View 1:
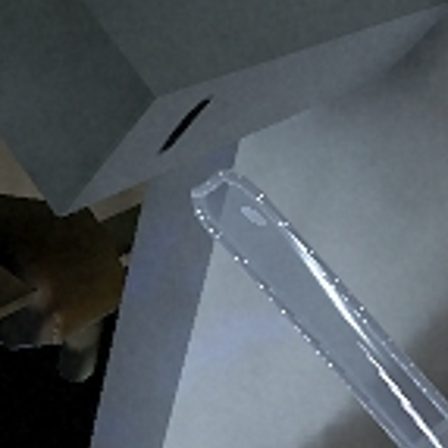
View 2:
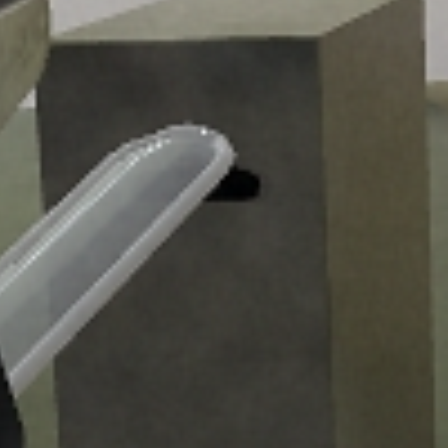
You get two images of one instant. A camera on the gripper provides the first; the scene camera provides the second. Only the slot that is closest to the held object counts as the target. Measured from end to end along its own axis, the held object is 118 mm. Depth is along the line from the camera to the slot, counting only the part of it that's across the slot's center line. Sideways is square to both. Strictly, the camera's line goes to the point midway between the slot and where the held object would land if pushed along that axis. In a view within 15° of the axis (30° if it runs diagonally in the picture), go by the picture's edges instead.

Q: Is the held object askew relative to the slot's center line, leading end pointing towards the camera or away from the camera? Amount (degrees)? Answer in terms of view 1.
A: towards, 19°
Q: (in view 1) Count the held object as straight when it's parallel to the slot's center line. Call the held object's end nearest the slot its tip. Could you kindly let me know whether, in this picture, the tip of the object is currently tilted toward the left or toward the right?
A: The tip is tilted toward the left.
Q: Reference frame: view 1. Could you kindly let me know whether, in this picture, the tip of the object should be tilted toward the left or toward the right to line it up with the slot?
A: The tip should be tilted toward the right.
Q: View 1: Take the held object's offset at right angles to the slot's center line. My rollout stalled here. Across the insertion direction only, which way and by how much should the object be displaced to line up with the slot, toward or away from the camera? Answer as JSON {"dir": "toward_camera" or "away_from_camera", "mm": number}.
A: {"dir": "away_from_camera", "mm": 5.9}
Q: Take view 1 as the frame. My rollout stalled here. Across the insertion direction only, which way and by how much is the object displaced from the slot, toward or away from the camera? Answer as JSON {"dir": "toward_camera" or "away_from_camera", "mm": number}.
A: {"dir": "toward_camera", "mm": 5.9}
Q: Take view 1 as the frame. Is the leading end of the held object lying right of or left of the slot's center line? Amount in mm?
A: left, 1.9 mm
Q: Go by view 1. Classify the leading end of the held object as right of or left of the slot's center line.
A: left
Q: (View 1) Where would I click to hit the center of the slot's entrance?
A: (182, 126)
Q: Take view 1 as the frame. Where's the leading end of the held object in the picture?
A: (204, 180)
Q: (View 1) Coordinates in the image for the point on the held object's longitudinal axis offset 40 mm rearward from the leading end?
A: (412, 412)
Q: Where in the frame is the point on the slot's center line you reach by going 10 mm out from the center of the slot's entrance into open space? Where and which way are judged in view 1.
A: (229, 187)
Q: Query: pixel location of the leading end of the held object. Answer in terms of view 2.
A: (193, 133)
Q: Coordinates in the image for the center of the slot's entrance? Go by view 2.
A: (194, 182)
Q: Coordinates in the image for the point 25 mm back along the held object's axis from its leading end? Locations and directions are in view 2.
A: (43, 286)
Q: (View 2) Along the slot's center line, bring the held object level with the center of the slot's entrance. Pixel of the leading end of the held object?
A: (223, 117)
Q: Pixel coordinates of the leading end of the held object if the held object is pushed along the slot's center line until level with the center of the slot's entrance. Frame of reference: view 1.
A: (162, 125)
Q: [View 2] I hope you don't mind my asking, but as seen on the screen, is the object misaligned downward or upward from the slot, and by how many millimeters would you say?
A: Upward, 3.6 mm
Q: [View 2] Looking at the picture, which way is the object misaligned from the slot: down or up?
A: Up
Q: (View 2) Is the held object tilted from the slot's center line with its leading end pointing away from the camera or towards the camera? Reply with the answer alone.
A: towards
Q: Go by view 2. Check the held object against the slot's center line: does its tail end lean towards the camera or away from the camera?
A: away
